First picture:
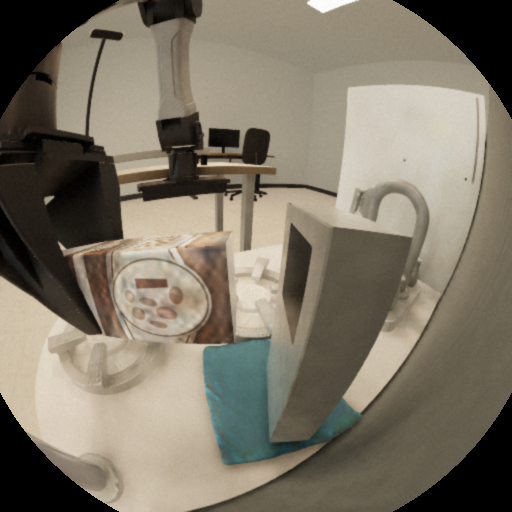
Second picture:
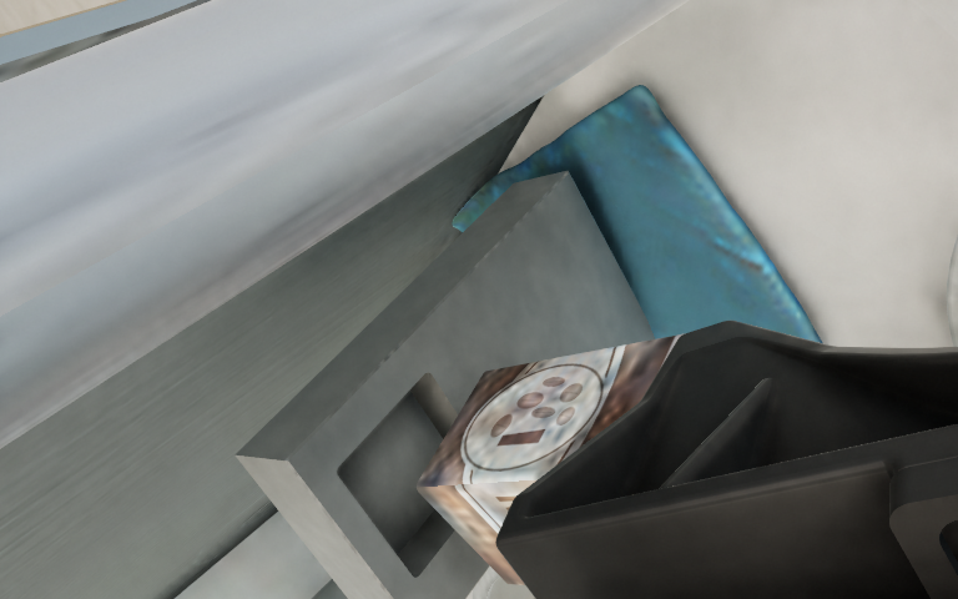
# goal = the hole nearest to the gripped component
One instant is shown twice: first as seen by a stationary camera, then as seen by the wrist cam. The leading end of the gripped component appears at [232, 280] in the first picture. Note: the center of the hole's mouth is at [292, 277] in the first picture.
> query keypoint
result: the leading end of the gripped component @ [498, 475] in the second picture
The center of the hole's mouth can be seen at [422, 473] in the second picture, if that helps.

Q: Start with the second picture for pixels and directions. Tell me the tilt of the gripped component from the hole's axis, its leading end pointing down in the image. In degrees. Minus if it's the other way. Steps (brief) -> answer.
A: Leading end at [498, 475]
10 mm back along its center line: [527, 474]
If it were straight, that would be at [527, 478]
The difference has a component of 5.0 px up in the image
At about 4.27 px/mm, that's 5.0 / 4.27 = 1.2 mm
Its back end leans asin(1.2 / 10) = 7° that way, so its leading end points down in the image
Final answer: +7
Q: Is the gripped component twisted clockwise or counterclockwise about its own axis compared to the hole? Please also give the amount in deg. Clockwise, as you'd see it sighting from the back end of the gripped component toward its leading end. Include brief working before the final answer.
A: Across its leading end, its midline runs from [464, 539] to [529, 418]
Matched to the hole, that would run from [458, 533] to [534, 424]
So it's rolled about 7° counterclockwise
Final answer: Counterclockwise, 7°
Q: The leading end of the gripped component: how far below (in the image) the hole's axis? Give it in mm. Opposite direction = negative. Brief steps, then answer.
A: Leading end at [498, 475], hole at [422, 473]
Gap along the axis ≈ 24.2 mm
Pushed straight in, it lands at [436, 469]
Its miss has a component of 5.4 px up in the image
Scale that way ≈ 3.87 px/mm
Offset = 5.4 / 3.87 = 1.4 mm
Final answer: -1.4
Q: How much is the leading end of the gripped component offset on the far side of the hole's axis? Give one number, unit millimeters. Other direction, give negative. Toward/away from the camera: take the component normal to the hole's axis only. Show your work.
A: The second picture: leading end at [498, 475], hole at [422, 473]
The first picture: leading end at [232, 280], hole at [292, 277]
Let g be the gap along the axis, d the offset away from the second picture's camera, and s the offset downward in the second picture
s ≈ -1.4 mm
In the second picture it looks 18.7 mm out along the axis: 0.62 g + 0.78 d = 18.7
In the first picture it looks 24.5 mm out along the axis: 0.98 g + 0.2 d + 0.05 s = 24.5
Solving: g = 24.1 mm, d = 4.8 mm
Final answer: +4.8
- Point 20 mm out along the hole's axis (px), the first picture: [242, 275]
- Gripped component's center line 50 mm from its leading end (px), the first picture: [128, 283]
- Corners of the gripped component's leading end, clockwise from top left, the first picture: [232, 230], [237, 300], [235, 345], [225, 244]
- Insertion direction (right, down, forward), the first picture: [1.00, 0.06, 0.01]
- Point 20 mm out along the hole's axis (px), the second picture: [472, 479]
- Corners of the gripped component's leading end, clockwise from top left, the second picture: [486, 368], [570, 466], [510, 587], [414, 487]
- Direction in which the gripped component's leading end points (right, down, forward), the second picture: [-0.67, 0.18, 0.71]
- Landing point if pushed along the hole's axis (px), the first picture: [290, 283]
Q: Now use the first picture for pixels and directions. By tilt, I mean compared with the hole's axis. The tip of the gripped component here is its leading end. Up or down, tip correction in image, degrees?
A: Down 6°
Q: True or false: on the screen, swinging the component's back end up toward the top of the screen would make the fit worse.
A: False
